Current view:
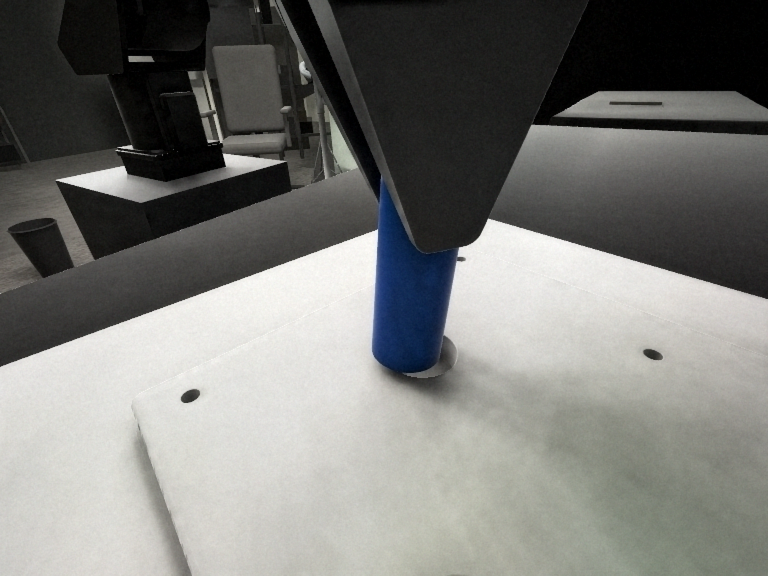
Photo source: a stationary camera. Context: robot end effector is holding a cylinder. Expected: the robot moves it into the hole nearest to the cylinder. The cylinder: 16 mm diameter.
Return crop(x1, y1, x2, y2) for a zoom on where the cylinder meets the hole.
crop(350, 210, 540, 400)
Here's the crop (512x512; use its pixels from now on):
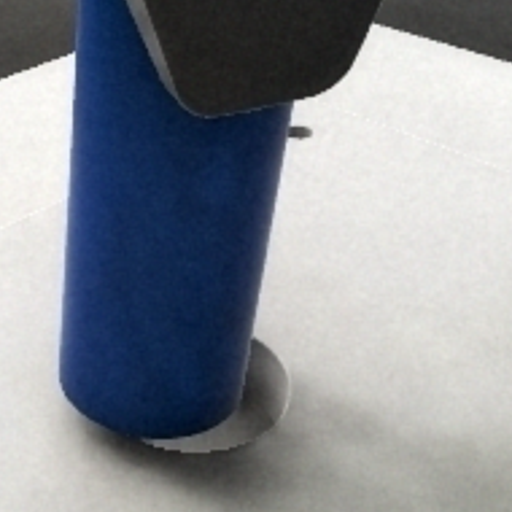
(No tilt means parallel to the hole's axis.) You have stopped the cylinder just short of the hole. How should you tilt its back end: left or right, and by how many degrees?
Left, 5°
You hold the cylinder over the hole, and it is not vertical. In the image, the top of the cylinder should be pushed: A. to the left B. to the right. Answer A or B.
A
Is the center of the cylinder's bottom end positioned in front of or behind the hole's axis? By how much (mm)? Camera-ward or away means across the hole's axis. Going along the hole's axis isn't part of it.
1 mm in front
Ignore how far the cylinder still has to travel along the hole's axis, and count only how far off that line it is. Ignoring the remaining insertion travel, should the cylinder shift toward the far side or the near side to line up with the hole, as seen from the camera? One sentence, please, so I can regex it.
It should shift toward the far side.
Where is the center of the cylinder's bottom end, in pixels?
(149, 378)
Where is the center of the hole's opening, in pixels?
(190, 379)
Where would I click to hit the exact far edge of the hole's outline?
(189, 319)
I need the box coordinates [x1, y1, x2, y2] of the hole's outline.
[93, 320, 289, 449]
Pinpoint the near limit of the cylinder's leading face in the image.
(147, 443)
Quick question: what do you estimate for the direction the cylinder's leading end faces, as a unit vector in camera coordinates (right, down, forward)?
[-0.06, 0.86, 0.50]
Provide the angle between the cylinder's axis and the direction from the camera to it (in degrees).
51
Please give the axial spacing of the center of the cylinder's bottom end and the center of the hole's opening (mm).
1
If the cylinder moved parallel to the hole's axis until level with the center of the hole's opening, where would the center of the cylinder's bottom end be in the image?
(149, 388)
